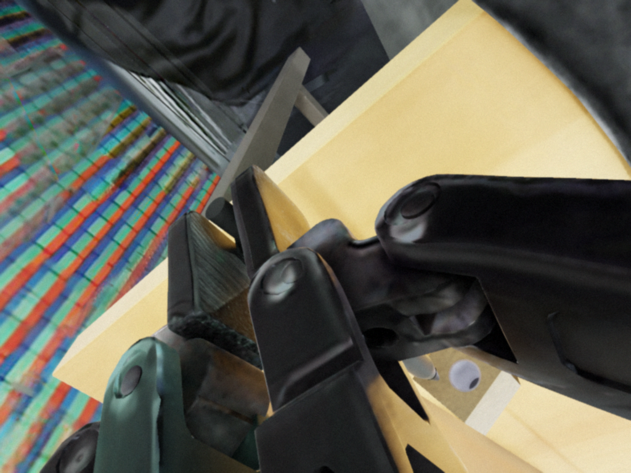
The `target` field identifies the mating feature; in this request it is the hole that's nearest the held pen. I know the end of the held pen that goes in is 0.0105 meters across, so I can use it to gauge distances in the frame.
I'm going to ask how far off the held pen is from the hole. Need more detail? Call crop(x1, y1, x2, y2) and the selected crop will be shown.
crop(400, 340, 500, 440)
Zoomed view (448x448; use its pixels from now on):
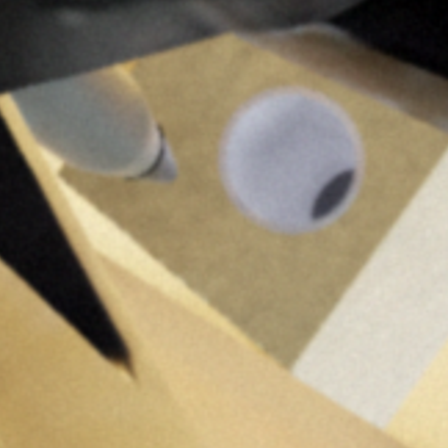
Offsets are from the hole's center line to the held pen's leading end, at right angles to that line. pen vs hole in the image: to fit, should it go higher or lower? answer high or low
high
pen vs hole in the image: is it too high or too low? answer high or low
low
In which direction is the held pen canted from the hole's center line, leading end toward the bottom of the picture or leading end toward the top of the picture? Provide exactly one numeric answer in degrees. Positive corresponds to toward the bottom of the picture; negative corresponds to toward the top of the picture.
0.9
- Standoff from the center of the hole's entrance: 21 mm
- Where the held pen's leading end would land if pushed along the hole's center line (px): (238, 224)
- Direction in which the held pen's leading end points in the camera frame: [0.56, 0.50, 0.66]
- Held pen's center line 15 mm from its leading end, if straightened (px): (110, 130)
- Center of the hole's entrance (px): (290, 158)
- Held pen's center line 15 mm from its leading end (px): (110, 128)
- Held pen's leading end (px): (167, 172)
